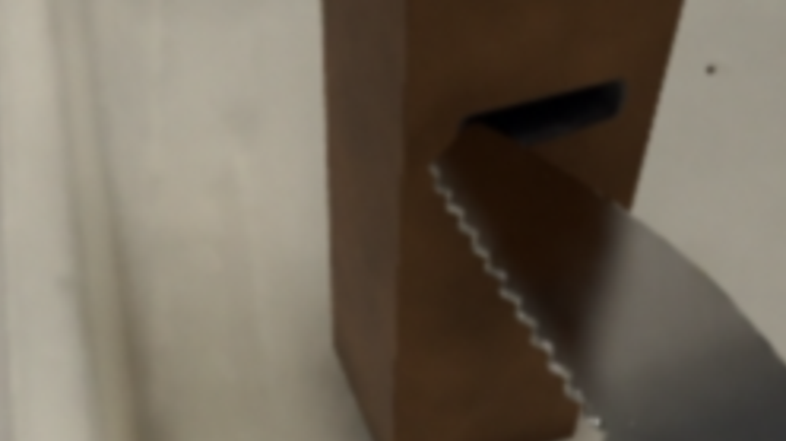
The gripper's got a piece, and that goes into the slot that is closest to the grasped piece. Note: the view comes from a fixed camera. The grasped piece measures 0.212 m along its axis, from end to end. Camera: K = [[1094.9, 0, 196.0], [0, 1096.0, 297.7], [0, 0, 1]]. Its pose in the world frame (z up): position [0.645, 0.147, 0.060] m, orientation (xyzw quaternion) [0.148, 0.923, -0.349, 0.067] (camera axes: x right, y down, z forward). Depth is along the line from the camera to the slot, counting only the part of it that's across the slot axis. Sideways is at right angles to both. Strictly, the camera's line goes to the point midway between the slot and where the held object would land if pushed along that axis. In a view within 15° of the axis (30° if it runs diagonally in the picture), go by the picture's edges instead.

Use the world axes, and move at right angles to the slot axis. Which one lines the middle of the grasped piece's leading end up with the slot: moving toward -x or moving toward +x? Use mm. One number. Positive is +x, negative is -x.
-9.9

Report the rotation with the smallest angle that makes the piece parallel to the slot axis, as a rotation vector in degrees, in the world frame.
[2, 0, -4]

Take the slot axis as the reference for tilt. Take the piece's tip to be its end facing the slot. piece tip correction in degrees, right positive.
3

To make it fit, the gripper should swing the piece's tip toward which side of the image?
Right

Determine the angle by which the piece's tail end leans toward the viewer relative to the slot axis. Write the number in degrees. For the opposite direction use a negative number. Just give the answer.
-3

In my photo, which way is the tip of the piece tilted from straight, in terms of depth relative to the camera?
Toward the camera

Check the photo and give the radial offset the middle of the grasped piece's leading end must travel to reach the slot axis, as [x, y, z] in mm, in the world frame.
[-9.9, 0.0, -6.5]

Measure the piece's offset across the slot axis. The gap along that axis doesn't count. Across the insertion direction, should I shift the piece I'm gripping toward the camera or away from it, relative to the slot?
I should shift it away from the camera.

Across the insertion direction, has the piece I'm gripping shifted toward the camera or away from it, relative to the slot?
It has shifted toward the camera.

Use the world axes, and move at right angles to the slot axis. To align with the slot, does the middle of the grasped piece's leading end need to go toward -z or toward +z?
-z

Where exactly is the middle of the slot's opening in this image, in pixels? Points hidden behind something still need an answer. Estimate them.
(542, 120)

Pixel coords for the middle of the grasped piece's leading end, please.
(466, 129)

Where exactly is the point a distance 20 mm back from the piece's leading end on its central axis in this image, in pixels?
(568, 267)

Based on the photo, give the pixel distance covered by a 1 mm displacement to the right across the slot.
9.9

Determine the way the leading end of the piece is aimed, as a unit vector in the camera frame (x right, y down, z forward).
[-0.30, -0.71, 0.64]

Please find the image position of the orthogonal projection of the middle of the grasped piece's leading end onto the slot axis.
(559, 144)

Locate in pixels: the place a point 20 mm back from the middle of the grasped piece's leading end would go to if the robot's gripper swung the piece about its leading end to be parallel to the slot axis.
(554, 267)

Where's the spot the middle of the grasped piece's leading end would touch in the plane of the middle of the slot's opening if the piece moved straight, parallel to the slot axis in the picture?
(450, 104)

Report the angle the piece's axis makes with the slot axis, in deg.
4
